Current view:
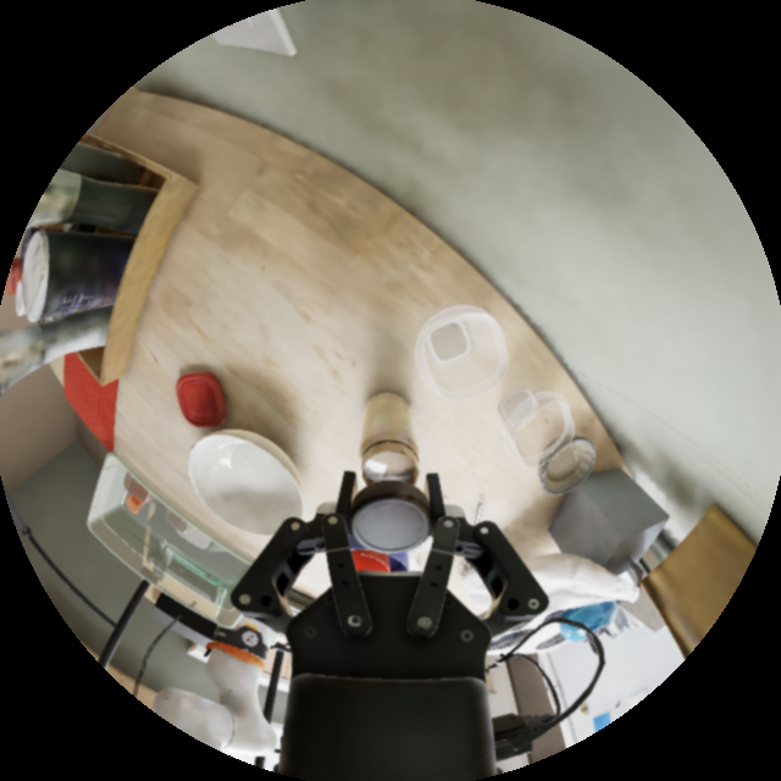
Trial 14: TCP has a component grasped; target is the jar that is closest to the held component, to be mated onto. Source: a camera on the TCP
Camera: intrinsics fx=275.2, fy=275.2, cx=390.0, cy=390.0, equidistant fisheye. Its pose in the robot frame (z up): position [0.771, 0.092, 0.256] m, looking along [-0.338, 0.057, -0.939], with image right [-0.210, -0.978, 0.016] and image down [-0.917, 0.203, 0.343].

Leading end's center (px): (390, 511)
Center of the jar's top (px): (389, 475)
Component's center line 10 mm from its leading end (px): (391, 522)
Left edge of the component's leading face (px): (350, 512)
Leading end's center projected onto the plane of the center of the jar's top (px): (389, 478)
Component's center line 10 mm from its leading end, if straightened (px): (390, 523)
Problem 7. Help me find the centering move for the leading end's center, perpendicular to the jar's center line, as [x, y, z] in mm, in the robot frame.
[2.9, -0.3, 0.0]
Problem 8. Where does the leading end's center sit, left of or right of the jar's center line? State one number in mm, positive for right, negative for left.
0.3
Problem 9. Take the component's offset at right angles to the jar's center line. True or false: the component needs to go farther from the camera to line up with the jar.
False
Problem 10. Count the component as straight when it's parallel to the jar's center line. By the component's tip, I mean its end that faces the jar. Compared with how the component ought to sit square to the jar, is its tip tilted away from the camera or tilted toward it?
Away from the camera
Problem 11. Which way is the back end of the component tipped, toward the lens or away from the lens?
Toward the lens
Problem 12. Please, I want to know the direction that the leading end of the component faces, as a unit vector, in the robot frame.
[-0.13, 0.04, -0.99]
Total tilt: 8 degrees
